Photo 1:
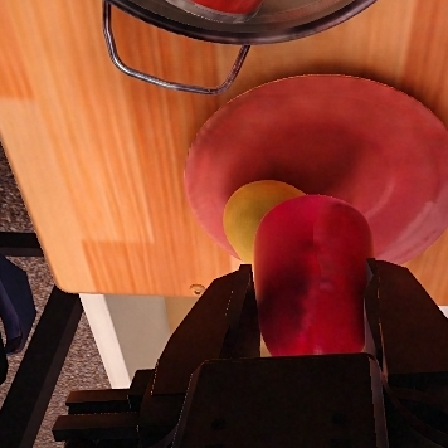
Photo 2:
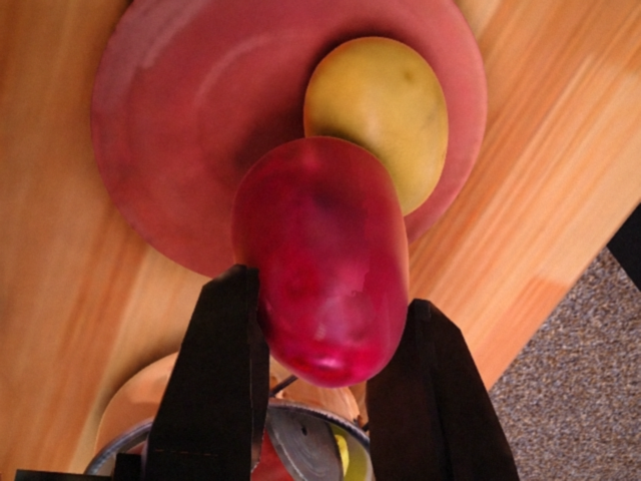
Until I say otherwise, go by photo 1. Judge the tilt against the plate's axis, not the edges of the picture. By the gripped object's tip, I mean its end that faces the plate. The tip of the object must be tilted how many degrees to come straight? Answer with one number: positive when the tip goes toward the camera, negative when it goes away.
+2°
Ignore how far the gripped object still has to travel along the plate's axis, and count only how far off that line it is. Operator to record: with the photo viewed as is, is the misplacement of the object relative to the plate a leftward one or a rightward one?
Leftward
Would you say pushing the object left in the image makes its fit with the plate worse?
Yes
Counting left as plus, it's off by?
2 mm
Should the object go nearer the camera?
No
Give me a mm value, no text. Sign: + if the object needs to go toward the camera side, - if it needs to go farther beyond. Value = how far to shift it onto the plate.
-4
